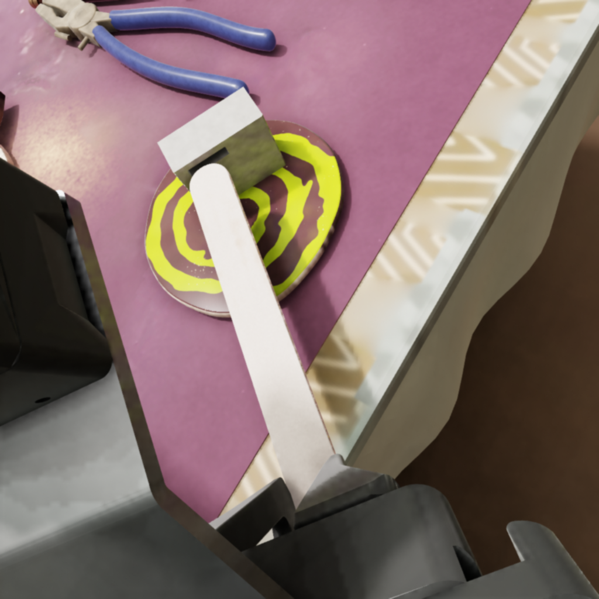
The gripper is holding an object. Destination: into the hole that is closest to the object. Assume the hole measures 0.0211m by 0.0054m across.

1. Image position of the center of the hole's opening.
(208, 162)
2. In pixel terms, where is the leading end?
(205, 168)
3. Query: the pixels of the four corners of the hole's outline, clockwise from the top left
(187, 170), (225, 146), (229, 153), (192, 177)
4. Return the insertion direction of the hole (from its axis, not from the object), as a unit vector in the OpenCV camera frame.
[-0.46, -0.78, 0.42]
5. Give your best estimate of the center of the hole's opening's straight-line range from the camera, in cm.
24.2 cm
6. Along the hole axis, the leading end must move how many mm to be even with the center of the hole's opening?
4.2 mm
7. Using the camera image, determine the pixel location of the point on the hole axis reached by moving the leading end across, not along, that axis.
(212, 168)
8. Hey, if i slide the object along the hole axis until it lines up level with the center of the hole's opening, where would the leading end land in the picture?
(201, 162)
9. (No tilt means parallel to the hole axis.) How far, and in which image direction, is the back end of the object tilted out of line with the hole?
8° to the left
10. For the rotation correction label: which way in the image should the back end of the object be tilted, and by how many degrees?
Right, 8°
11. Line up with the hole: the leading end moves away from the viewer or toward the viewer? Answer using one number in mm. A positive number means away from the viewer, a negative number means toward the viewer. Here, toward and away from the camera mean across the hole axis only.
2.0
